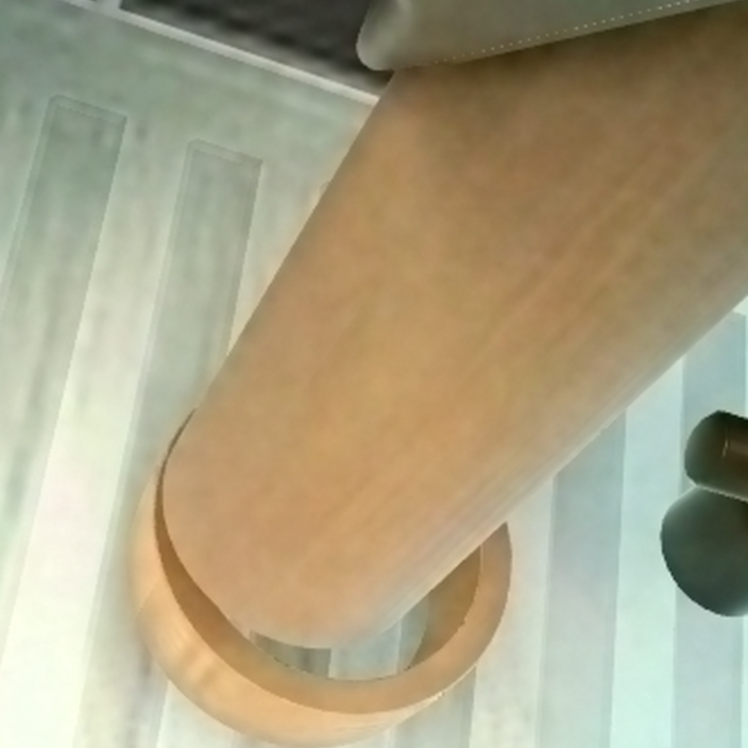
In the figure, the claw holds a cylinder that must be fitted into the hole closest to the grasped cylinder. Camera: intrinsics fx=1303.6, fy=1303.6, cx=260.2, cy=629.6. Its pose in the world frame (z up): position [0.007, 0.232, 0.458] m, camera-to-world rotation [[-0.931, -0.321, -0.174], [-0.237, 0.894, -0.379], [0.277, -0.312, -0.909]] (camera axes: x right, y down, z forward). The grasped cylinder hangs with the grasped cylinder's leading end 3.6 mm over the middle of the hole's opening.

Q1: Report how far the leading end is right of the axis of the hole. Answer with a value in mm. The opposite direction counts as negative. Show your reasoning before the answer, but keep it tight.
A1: Leading end at (296, 520), hole at (339, 531)
Gap along the axis ≈ 3.6 mm
Pushed straight in, it lands at (286, 533)
Its miss has a component of 54.0 px left
Scale that way ≈ 9.07 px/mm
Offset = 54.0 / 9.07 = 6.0 mm
So: -6.0
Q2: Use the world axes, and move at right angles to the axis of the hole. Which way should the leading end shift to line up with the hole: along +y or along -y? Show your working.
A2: Move right ≈ 6.0 mm, along [-0.97, -0.25, 0.00]
Move down in the image ≈ -1.0 mm, along [-0.25, 0.97, 0.00]
y: 6.0 × -0.25 + -1.0 × 0.97 = -2.5 mm
So: -y
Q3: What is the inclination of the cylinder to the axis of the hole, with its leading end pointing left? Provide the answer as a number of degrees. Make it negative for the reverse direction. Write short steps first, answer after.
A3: Leading end at (296, 520)
50 mm back along its center line: (576, 173)
If it were straight, that would be at (520, 232)
The difference has a component of 67.9 px right
At about 13.34 px/mm, that's 67.9 / 13.34 = 5.1 mm
Its top leans asin(5.1 / 50) = 6° that way, so its leading end points left
So: 6
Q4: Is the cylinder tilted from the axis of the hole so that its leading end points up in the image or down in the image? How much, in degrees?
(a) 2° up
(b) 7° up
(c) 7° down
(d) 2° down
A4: c
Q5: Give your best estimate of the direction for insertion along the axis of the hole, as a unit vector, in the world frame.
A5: [0.00, 0.00, -1.00]
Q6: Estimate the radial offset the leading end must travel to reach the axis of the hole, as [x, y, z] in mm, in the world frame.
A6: [-5.5, -2.4, 0.0]
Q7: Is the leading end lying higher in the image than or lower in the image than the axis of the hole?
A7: lower
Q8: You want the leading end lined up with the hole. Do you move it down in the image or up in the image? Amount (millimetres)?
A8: up, 1.0 mm
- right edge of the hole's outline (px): (481, 548)
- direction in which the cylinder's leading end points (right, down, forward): [-0.37, 0.42, 0.83]
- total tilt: 9°
